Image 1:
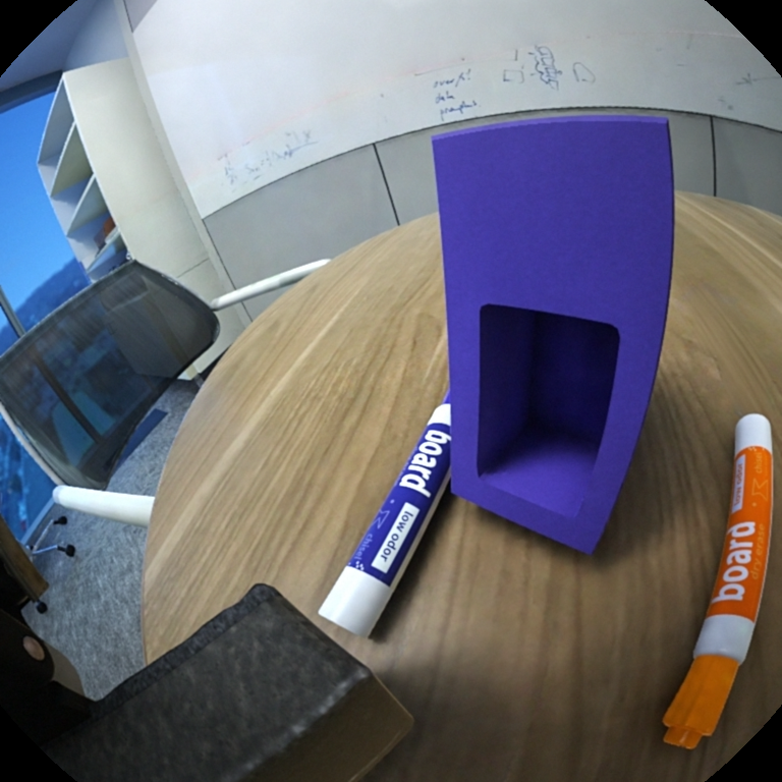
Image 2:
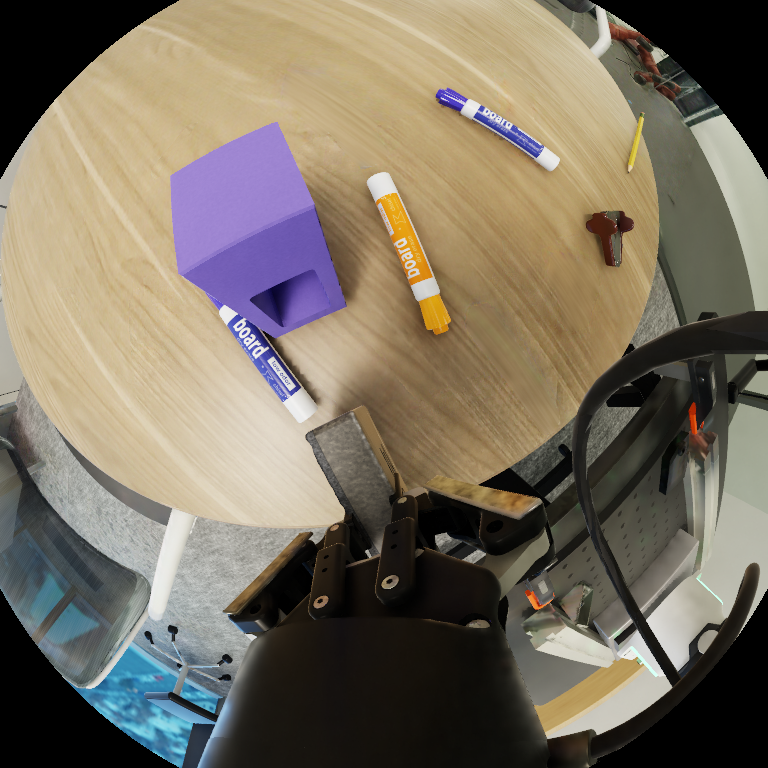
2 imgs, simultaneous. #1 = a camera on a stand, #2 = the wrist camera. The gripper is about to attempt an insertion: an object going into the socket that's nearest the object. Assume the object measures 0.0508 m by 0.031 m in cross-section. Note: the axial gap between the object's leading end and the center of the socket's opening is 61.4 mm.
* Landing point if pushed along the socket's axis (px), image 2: [300, 325]
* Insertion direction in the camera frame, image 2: [-0.39, -0.92, 0.06]
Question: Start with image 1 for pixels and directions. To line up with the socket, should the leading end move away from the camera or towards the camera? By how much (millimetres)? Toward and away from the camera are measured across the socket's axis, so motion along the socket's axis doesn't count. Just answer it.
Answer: Towards, 34.0 mm
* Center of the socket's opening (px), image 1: [536, 421]
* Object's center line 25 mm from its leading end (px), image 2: [356, 454]
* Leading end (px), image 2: [337, 417]
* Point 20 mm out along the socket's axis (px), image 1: [497, 468]
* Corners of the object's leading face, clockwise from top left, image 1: [265, 575], [374, 669], [418, 720], [339, 663]
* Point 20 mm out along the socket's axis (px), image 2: [308, 337]
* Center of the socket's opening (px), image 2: [295, 302]
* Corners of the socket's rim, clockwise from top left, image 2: [247, 299], [314, 267], [332, 306], [282, 328]
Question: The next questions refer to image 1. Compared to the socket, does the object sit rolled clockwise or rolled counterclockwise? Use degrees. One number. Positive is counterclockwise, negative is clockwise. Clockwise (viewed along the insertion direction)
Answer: 5
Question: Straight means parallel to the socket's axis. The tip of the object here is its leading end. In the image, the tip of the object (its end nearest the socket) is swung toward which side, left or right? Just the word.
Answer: left
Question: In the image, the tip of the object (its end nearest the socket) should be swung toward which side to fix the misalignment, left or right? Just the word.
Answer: right
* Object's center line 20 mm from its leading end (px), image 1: [287, 722]
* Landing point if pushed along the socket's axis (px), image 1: [501, 508]
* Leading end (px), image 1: [351, 665]
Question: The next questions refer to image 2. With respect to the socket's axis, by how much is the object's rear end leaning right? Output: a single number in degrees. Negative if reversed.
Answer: 3
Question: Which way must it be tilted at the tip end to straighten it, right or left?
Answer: right
